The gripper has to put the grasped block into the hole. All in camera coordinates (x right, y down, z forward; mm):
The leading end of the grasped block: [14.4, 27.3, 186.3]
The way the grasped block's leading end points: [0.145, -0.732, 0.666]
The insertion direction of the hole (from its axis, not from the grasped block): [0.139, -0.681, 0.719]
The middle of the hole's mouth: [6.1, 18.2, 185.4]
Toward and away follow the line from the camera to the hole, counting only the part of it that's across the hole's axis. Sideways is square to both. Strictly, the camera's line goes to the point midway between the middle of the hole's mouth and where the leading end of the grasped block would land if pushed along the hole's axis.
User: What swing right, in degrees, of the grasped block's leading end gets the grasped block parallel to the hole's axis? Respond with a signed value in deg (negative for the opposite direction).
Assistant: 0

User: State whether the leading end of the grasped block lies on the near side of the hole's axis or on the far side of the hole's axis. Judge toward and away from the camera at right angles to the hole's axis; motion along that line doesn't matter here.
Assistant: Far side

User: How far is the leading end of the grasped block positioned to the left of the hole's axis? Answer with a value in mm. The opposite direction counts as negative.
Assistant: -9
